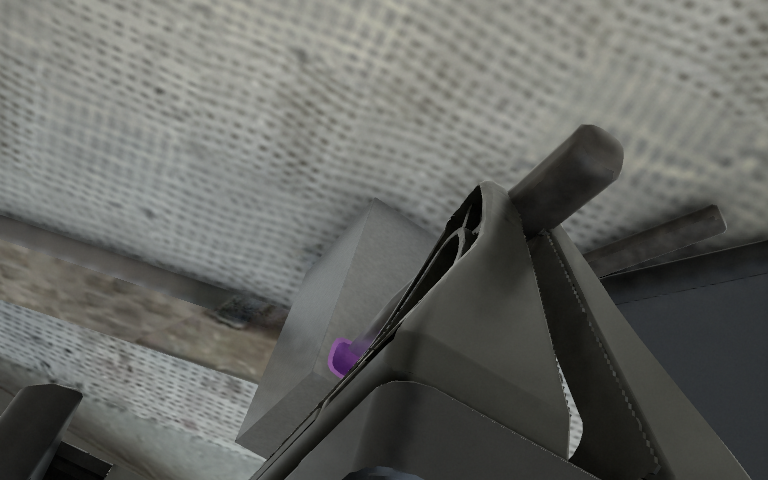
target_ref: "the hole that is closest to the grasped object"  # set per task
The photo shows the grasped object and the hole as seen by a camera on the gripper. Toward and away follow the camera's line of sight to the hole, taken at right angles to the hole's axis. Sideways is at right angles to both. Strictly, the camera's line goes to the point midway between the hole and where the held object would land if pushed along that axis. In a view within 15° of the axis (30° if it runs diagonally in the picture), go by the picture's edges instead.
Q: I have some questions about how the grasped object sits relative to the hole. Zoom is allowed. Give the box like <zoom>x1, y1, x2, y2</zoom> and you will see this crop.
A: <zoom>300, 320, 400, 420</zoom>
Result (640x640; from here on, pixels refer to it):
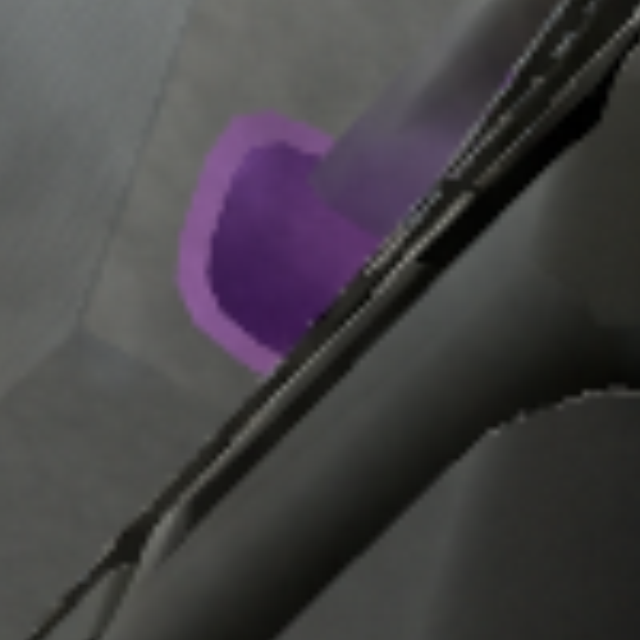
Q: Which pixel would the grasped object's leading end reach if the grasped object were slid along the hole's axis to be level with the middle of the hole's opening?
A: (350, 242)
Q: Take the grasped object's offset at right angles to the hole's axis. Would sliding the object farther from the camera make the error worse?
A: Yes
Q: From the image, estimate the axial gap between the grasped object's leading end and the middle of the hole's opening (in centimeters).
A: 0.26
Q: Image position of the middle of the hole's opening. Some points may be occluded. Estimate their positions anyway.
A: (324, 269)
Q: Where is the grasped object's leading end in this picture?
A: (384, 212)
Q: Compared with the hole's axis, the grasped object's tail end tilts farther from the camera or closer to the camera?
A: Closer
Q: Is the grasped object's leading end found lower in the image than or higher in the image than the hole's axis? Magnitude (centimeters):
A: 0.01 cm higher
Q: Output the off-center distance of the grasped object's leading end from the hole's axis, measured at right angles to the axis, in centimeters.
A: 0.20
